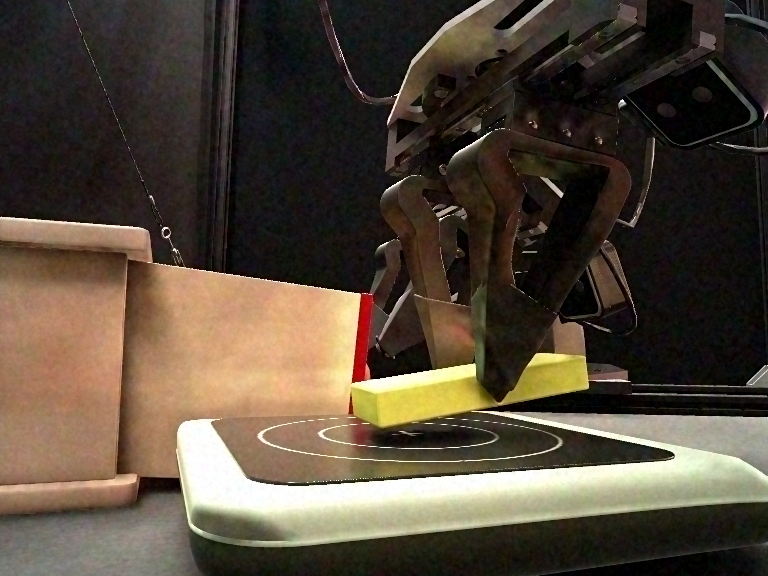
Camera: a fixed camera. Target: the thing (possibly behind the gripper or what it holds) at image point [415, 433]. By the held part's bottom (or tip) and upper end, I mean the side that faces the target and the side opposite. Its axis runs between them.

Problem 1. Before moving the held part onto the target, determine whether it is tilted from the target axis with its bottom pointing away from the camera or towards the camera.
away
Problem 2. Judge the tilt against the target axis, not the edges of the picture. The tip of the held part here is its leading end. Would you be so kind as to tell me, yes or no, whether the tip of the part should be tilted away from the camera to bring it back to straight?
No
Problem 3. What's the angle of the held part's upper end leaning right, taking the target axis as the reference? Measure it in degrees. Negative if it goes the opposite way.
-7
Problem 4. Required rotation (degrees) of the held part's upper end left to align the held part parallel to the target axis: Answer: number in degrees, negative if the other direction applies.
-7
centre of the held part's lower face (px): [472, 403]
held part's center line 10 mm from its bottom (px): [469, 374]
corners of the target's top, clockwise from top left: [185, 417], [496, 408], [750, 456], [213, 494]
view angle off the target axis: 82 deg
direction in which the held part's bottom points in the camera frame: [0.11, 0.99, -0.02]
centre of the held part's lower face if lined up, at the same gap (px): [415, 402]
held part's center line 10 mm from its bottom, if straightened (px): [472, 373]
